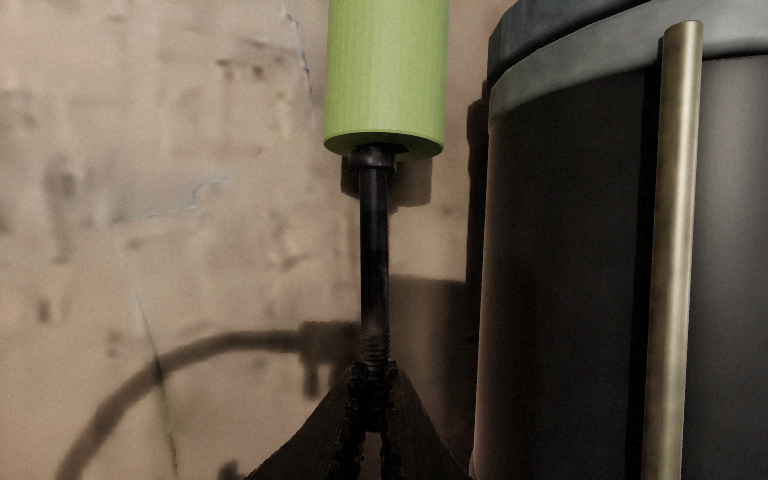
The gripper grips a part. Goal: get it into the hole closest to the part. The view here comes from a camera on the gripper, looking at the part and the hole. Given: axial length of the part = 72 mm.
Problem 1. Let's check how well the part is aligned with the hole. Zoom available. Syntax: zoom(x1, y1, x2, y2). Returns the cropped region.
zoom(260, 130, 490, 360)
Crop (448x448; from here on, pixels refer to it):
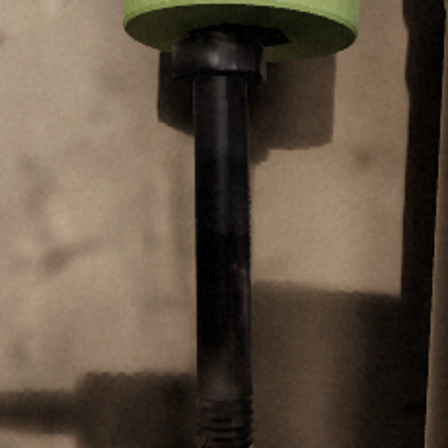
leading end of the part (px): [219, 42]

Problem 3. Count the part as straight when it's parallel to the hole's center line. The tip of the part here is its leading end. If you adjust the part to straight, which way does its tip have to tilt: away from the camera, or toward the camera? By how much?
Toward the camera, 3 degrees

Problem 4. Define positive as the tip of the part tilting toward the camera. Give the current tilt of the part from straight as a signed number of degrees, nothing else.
-3
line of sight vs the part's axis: 73°

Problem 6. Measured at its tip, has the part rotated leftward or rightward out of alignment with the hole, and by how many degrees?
Leftward, 3°

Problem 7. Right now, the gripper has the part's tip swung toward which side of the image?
Left
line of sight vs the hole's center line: 76°
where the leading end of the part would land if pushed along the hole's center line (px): [220, 36]
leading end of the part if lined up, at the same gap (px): [239, 44]

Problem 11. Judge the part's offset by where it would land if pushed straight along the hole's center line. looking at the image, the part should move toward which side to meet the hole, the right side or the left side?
the right side

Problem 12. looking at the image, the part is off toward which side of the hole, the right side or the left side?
the left side
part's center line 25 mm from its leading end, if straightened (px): [212, 224]
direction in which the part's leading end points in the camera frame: [-0.02, -1.00, 0.06]
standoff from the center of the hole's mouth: 1.0 mm
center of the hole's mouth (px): [240, 37]
